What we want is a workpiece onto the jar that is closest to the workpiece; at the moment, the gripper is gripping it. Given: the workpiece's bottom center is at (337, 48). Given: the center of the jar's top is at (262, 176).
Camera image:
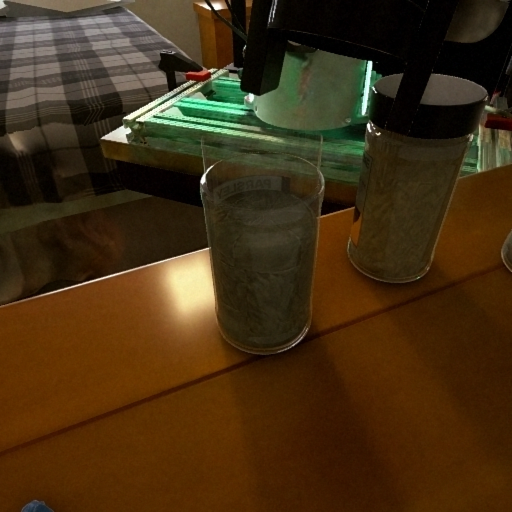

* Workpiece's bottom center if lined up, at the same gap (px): (260, 56)
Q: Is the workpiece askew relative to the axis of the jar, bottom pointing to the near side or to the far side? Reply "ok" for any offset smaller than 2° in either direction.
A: Near side
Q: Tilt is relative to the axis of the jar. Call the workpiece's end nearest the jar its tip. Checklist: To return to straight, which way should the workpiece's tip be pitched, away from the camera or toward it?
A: The tip should be pitched 16° away from the camera.
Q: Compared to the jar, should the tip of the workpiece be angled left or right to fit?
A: Right.
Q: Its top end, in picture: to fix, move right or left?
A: left
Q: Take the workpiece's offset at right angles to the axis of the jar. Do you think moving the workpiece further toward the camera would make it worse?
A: No
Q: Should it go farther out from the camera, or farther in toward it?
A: Farther in toward the camera, 10 mm.
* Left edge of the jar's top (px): (200, 174)
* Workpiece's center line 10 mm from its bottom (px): (348, 10)
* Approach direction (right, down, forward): [0.02, 0.77, 0.63]
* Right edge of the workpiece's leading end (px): (409, 65)
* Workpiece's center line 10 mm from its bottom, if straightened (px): (341, 9)
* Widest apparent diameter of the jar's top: 124 px
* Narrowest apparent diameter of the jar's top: 60 px
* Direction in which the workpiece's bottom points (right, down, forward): [-0.22, 0.89, 0.40]
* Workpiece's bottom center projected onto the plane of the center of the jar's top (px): (326, 165)
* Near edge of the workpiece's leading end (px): (351, 42)
